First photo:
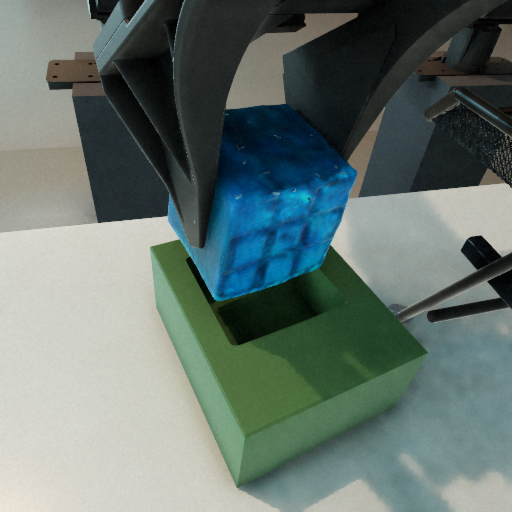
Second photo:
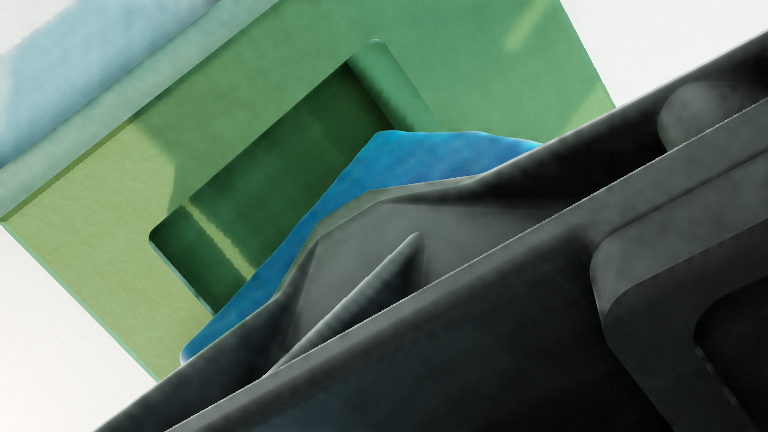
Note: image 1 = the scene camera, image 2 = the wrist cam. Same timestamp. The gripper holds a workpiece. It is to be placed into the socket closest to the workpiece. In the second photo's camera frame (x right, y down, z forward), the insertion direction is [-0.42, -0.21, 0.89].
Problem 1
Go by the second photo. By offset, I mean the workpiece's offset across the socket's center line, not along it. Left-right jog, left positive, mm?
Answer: -4 mm
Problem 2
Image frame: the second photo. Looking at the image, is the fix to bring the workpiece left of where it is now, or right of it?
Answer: The fix is to bring it right.
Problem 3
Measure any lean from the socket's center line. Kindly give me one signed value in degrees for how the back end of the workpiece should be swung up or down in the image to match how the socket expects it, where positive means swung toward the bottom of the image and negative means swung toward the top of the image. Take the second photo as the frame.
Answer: +6°
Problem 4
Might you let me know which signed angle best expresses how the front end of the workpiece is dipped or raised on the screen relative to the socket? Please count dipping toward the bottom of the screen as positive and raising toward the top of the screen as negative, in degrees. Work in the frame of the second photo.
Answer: +6°
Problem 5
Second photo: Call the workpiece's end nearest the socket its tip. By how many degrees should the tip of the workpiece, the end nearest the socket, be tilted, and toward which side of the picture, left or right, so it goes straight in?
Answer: 4° to the right
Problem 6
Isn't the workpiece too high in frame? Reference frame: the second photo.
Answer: No
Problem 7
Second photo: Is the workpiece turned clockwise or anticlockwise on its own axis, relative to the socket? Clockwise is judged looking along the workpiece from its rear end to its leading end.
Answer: Anticlockwise
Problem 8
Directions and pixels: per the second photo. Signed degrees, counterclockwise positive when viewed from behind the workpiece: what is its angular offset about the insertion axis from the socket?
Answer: +3
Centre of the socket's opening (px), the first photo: [264, 280]
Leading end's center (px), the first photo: [244, 243]
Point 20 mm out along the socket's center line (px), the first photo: [268, 253]
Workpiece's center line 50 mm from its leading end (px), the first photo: [263, 164]
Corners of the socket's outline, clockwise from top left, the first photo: [183, 258], [287, 229], [349, 303], [232, 347]
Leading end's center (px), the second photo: [378, 338]
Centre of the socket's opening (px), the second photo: [355, 248]
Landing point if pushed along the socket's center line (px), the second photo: [340, 307]
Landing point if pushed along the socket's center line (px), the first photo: [241, 272]
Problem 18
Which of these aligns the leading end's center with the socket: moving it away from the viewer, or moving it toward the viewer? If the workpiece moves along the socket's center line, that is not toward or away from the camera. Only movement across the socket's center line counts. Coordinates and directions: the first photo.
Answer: Toward
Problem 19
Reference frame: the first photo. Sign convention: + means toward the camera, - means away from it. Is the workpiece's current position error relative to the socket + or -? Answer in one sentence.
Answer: The error is -.
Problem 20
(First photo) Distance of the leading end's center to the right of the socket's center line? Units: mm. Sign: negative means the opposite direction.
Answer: -12
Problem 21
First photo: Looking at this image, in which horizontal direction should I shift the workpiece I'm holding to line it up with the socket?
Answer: To the right.
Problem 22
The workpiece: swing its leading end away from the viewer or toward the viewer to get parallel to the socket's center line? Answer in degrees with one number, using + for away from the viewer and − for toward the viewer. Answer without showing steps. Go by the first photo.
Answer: -4
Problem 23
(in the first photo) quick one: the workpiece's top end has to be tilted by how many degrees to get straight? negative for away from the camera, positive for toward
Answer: -4°
